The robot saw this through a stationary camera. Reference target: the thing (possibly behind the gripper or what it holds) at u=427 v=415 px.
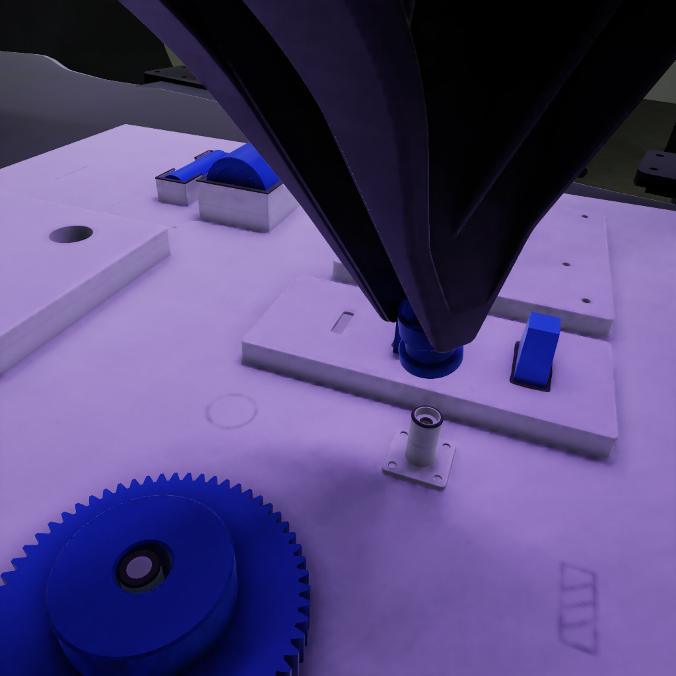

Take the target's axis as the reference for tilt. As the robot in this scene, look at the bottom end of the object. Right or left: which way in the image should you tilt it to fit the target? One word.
left

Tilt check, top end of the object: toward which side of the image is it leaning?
Left

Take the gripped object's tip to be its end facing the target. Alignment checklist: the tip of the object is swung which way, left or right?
right

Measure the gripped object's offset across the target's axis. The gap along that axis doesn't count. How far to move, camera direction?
3 mm away from the camera.

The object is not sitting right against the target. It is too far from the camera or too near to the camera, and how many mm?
Too near to the camera, by 3 mm.

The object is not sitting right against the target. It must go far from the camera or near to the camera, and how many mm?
Far from the camera, by 3 mm.

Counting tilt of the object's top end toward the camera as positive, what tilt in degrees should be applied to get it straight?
-13°

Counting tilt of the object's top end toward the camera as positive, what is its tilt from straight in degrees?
13°

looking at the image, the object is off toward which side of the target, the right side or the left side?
the left side
